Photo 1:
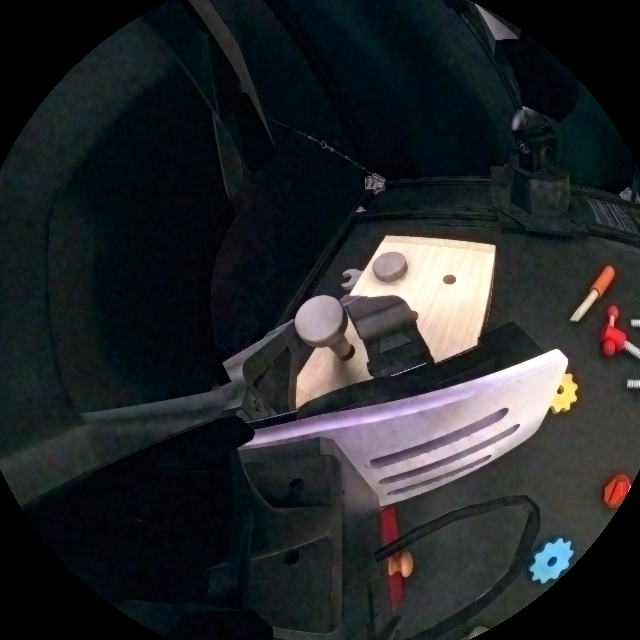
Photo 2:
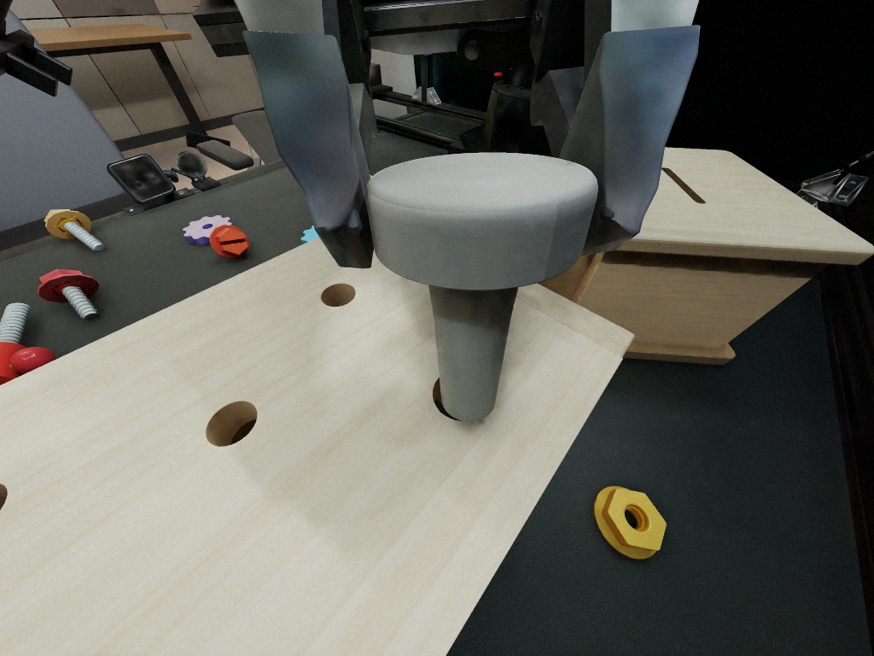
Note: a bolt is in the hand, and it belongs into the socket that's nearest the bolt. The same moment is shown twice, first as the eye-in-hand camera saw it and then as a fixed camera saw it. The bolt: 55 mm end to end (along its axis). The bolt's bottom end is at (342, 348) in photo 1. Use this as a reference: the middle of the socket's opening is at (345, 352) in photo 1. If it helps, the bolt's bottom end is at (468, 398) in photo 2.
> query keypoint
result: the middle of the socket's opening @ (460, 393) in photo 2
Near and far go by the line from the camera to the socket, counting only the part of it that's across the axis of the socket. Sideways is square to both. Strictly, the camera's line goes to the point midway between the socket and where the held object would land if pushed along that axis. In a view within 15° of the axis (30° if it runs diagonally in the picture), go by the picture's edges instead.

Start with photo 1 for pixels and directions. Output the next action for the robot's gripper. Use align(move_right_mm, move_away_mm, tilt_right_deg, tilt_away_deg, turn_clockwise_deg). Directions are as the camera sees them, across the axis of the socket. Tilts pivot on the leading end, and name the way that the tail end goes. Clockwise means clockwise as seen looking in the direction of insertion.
align(0.5, -3.4, 0, 11, 0)
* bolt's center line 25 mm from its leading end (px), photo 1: (332, 336)
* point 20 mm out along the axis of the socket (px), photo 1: (336, 339)
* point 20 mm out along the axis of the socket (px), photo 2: (467, 352)
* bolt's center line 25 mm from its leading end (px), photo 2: (471, 327)
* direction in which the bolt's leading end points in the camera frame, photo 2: [0.04, 0.77, 0.64]
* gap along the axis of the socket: 2.7 mm
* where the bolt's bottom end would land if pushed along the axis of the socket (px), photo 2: (467, 403)
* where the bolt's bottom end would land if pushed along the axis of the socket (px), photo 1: (343, 349)
